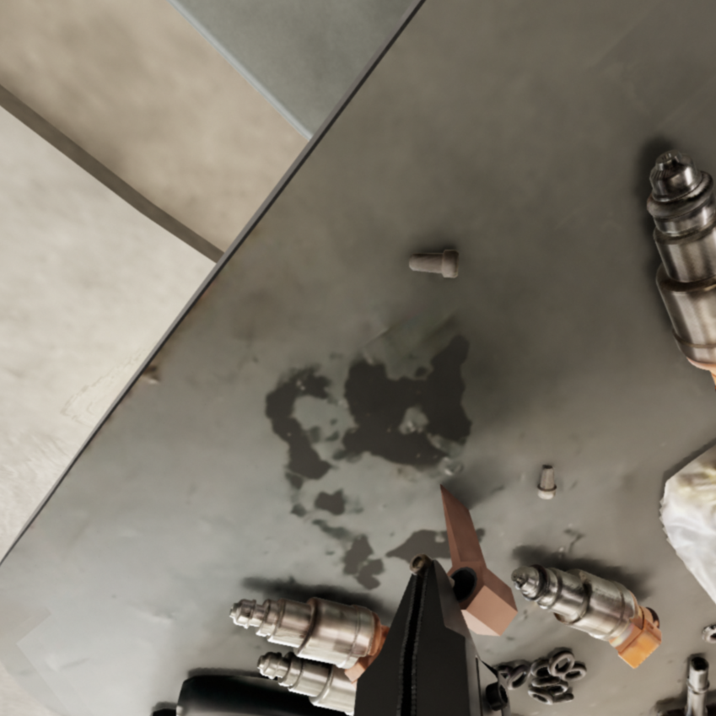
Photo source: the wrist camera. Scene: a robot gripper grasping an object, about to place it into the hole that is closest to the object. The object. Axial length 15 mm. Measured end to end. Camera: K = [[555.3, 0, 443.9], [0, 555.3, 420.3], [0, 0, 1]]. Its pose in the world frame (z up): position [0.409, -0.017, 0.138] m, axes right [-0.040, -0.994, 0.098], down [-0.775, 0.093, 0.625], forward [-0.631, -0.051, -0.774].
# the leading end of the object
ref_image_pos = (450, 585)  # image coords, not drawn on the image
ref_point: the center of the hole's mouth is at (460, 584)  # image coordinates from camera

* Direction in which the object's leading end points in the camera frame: [0.62, 0.58, 0.53]
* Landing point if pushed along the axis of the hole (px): (455, 589)
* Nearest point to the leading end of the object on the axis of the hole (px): (455, 581)
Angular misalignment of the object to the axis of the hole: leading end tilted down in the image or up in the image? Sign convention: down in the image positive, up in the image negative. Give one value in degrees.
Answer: -2
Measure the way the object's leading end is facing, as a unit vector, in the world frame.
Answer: [-0.81, -0.59, 0.01]
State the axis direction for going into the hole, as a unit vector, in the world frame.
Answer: [-0.84, -0.54, 0.00]
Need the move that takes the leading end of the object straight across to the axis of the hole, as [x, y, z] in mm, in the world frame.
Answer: [1.0, -1.6, -0.6]
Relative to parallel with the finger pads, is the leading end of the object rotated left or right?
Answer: Right
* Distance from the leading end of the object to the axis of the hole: 2 mm
